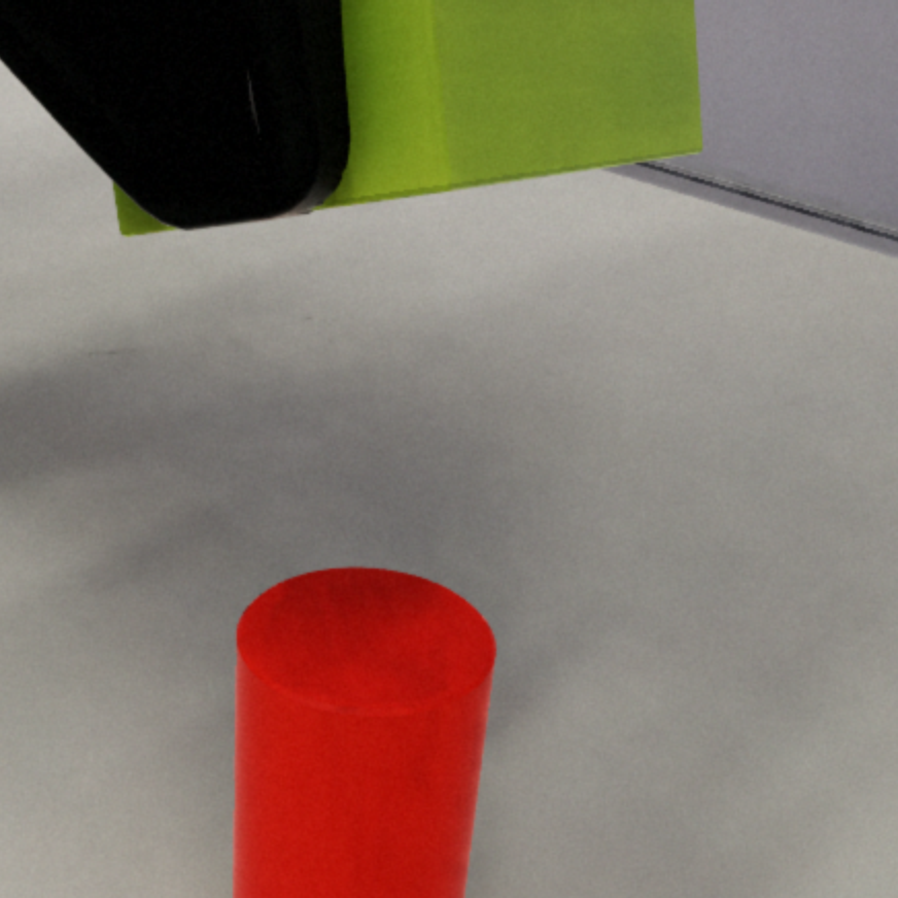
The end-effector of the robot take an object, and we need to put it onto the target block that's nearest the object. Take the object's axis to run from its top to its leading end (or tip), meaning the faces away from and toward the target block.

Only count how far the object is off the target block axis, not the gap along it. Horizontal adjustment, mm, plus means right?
-3.5 mm

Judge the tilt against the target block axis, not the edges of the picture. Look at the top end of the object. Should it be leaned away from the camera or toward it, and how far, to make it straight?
Toward the camera, 18 degrees

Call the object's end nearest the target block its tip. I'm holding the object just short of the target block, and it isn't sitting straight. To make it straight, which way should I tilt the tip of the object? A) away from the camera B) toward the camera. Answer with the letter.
A

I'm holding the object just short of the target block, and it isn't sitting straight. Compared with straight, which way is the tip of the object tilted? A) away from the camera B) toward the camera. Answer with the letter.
B

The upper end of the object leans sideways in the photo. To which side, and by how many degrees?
Left, 11°

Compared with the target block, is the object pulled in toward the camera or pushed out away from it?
Pulled in
